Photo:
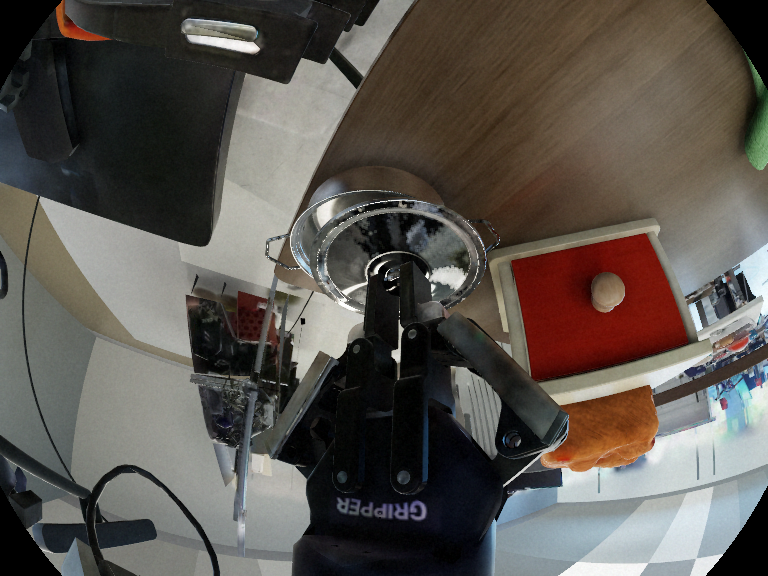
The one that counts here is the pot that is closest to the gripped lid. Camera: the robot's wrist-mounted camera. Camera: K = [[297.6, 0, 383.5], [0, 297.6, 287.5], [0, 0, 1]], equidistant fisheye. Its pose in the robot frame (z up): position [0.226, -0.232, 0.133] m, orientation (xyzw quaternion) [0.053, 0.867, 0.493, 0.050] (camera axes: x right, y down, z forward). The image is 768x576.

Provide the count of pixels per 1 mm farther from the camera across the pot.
1.0
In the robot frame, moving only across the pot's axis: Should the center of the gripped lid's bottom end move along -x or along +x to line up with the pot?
+x
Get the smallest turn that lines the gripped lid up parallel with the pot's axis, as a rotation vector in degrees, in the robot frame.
[-7, 1, 0]
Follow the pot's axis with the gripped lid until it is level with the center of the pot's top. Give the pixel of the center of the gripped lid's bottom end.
(398, 255)
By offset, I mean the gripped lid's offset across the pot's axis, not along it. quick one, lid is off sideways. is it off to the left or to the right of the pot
to the right
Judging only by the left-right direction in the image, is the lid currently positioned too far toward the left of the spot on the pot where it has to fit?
No
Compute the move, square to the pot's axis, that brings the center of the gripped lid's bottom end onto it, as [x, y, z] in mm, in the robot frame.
[13.6, -0.9, 0.0]
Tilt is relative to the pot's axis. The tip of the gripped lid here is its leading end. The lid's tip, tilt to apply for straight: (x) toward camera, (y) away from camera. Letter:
x
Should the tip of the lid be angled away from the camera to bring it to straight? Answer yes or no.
no
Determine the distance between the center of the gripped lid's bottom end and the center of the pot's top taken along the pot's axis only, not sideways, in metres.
0.0099
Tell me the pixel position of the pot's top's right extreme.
(459, 259)
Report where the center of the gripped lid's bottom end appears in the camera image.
(397, 269)
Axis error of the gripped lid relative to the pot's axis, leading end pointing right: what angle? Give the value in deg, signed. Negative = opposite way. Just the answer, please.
-0.3
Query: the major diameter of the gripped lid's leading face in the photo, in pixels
175
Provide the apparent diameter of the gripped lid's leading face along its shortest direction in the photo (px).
120
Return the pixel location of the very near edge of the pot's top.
(373, 189)
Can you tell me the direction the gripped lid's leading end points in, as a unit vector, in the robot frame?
[0.02, 0.12, -0.99]
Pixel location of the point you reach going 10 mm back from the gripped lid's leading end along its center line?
(397, 283)
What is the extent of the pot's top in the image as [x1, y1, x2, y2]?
[290, 190, 460, 297]
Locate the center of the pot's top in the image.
(374, 255)
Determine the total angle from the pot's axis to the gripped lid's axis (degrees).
7.2
